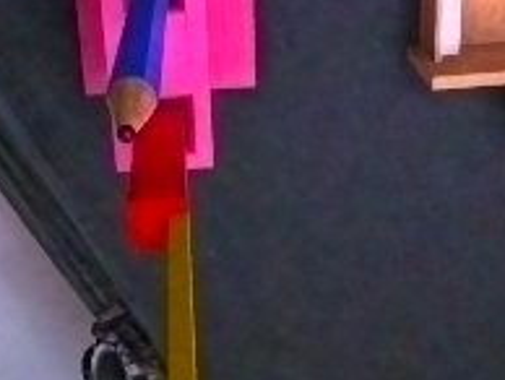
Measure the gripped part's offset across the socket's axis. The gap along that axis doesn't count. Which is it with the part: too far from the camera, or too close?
Too close to the camera, 3.3 mm.

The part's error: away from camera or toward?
Toward the camera.

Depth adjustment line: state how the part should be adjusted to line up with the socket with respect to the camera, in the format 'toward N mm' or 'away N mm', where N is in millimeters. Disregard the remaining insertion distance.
away 3.3 mm
